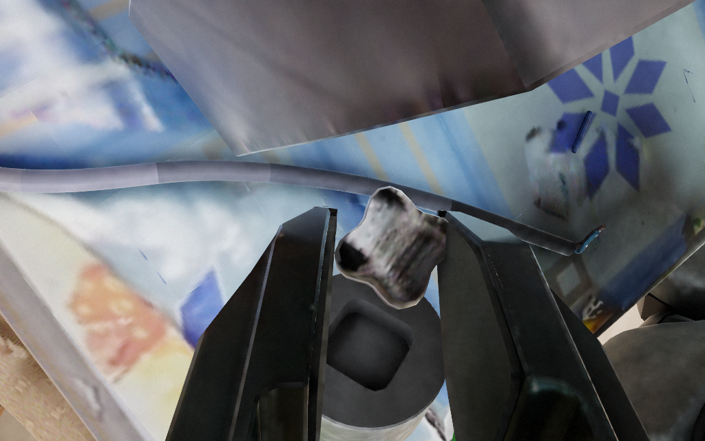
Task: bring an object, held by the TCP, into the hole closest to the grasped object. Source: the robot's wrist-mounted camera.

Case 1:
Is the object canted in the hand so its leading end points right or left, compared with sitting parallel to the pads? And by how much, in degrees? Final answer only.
left, 1°

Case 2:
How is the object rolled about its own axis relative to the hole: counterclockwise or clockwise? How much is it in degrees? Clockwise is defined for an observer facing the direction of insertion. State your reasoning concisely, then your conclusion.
Across its leading end, its midline runs from (353, 228) to (428, 278)
Matched to the hole, that would run from (353, 229) to (429, 278)
So it's rolled about 1° clockwise
=> clockwise, 1°

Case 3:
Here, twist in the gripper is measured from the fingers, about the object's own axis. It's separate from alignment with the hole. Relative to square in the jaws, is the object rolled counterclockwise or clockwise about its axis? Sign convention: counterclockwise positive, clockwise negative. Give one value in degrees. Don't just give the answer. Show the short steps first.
Across its leading end, its midline runs from (353, 228) to (428, 278)
Square in the fingers, that would run from (345, 251) to (435, 255)
So it's rolled about 31° clockwise
=> -31

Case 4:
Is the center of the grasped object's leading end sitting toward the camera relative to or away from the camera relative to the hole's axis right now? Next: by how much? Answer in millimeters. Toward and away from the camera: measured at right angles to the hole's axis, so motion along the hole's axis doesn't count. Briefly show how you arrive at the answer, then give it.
Leading end at (390, 253), hole at (366, 342)
Gap along the axis ≈ 28.1 mm
Pushed straight in, it lands at (374, 315)
Its miss has a component of 27.6 px away from the camera
Scale that way ≈ 3.78 px/mm
Offset = 27.6 / 3.78 = 7.3 mm
=> away, 7.3 mm

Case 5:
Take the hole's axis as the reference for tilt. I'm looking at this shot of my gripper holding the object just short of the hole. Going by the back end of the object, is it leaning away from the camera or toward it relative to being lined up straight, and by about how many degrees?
Toward the camera, 25°

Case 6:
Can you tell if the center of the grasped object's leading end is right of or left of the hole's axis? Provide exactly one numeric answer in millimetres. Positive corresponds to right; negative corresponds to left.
0.3
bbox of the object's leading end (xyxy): [327, 192, 453, 317]
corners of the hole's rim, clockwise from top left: (353, 292), (420, 331), (380, 398), (310, 353)
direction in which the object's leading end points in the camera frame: [-0.03, 0.20, 0.98]
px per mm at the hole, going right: 4.2
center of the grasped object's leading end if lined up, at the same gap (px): (381, 282)
